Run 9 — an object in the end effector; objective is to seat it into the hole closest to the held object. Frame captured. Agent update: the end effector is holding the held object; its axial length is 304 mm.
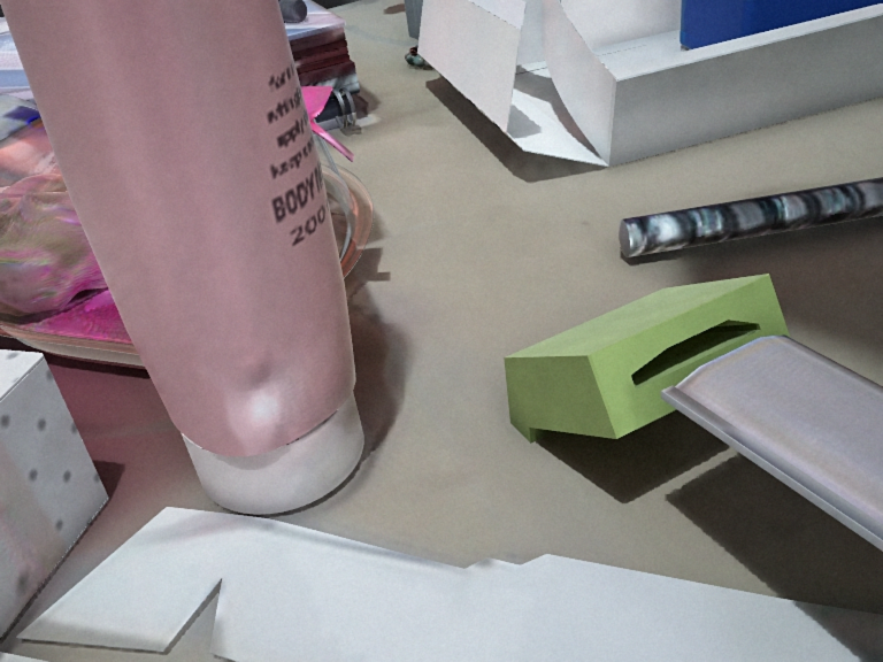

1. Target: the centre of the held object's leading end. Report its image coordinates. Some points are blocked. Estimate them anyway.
(724, 360)
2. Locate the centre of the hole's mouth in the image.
(696, 347)
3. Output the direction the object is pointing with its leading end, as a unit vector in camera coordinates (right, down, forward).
[-0.49, -0.41, 0.77]
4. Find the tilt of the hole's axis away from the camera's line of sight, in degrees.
37
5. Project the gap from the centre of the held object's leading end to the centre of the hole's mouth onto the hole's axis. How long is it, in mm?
10.5 mm
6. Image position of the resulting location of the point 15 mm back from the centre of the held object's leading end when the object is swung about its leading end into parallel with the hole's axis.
(780, 360)
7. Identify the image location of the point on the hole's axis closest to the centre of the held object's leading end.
(730, 346)
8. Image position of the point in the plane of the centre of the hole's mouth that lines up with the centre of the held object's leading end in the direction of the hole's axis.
(690, 361)
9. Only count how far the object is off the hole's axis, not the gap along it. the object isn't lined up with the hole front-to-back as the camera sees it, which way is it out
forward, toward the camera
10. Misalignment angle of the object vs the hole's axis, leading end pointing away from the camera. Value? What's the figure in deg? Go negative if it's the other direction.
-11
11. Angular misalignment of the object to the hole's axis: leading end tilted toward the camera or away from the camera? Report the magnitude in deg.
11° toward
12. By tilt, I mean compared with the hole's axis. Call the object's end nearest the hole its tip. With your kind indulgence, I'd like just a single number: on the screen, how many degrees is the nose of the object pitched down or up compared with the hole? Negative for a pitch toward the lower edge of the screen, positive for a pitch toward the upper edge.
+26°
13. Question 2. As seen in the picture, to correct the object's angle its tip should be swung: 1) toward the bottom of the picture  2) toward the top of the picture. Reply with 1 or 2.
1
